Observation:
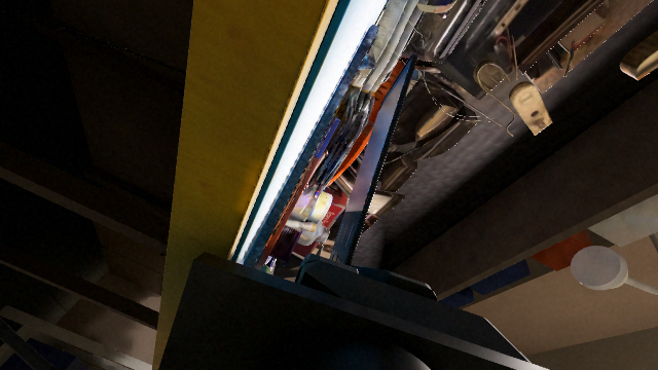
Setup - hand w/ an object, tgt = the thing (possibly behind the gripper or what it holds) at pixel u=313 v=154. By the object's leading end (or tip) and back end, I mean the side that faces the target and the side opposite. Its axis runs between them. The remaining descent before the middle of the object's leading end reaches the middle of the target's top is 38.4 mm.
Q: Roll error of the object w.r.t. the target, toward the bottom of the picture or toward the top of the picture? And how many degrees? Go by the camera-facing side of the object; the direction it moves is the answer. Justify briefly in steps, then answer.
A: Across its leading end, its midline runs from (323, 293) to (394, 78)
Matched to the target, that would run from (323, 293) to (394, 79)
So it's rolled about 0°
=> 0°

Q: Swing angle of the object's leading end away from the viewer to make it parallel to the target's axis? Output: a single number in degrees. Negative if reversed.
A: -4

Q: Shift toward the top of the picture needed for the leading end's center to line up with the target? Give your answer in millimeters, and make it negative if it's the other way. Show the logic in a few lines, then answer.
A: Leading end at (360, 180), target at (313, 154)
Gap along the axis ≈ 38.4 mm
Pushed straight on, it lands at (313, 155)
Its miss has a component of 0.5 px toward the bottom of the picture
Scale that way ≈ 1.44 px/mm
Offset = 0.5 / 1.44 = 0.3 mm
=> 0.3

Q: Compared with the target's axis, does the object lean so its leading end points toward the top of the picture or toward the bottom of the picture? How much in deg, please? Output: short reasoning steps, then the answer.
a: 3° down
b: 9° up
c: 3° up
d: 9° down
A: Leading end at (360, 180)
10 mm back along its center line: (374, 185)
If it were straight, that would be at (373, 187)
The difference has a component of 2.1 px toward the top of the picture
At about 1.4 px/mm, that's 2.1 / 1.4 = 1.5 mm
Its back end leans asin(1.5 / 10) = 9° that way, so its leading end points toward the bottom of the picture
=> d
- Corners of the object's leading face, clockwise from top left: (414, 47), (326, 314), (321, 279), (381, 100)
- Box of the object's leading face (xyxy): [321, 47, 414, 314]
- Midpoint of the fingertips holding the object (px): (335, 275)
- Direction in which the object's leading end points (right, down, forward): [-0.94, -0.33, -0.03]
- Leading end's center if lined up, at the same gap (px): (361, 180)
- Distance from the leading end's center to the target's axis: 0.3 mm
